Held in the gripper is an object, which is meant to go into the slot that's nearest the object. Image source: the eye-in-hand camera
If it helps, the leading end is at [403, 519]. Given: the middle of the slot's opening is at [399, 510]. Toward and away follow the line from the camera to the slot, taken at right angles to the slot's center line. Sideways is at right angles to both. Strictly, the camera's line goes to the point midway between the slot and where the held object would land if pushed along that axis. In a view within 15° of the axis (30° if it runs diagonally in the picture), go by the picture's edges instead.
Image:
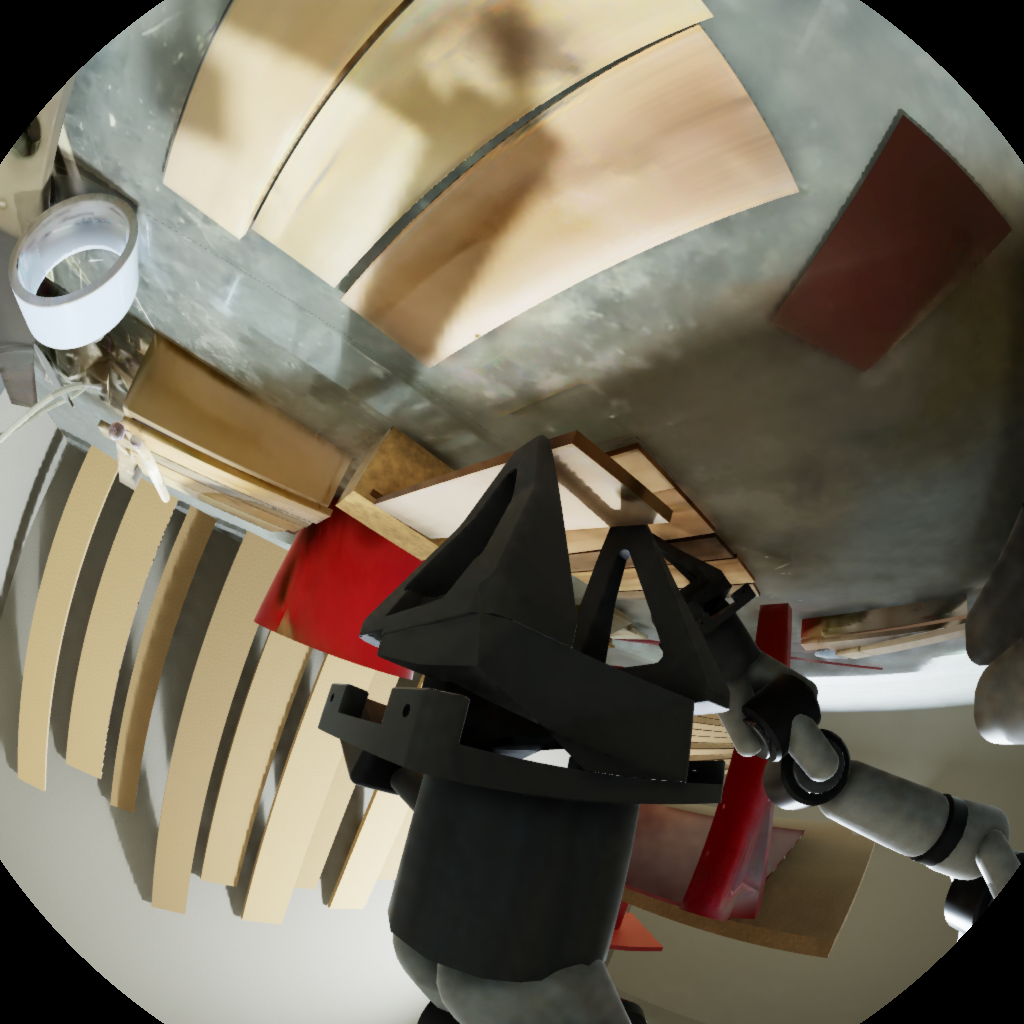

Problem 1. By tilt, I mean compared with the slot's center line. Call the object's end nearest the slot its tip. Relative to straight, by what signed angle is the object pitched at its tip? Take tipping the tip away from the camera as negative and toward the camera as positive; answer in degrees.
-7.4°
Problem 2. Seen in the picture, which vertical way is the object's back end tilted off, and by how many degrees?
Down, 3.7°
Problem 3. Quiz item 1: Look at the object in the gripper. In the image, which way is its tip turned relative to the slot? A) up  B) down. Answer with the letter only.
A
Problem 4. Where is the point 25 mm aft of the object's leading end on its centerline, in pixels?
[414, 517]
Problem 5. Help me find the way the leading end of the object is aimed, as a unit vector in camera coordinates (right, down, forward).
[-0.54, 0.07, 0.84]
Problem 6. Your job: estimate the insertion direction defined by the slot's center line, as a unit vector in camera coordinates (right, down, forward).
[-0.61, 0.18, 0.77]
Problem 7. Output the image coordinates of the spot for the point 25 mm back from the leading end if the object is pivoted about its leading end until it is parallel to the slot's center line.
[417, 513]
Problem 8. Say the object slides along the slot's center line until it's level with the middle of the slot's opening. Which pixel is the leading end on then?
[403, 519]
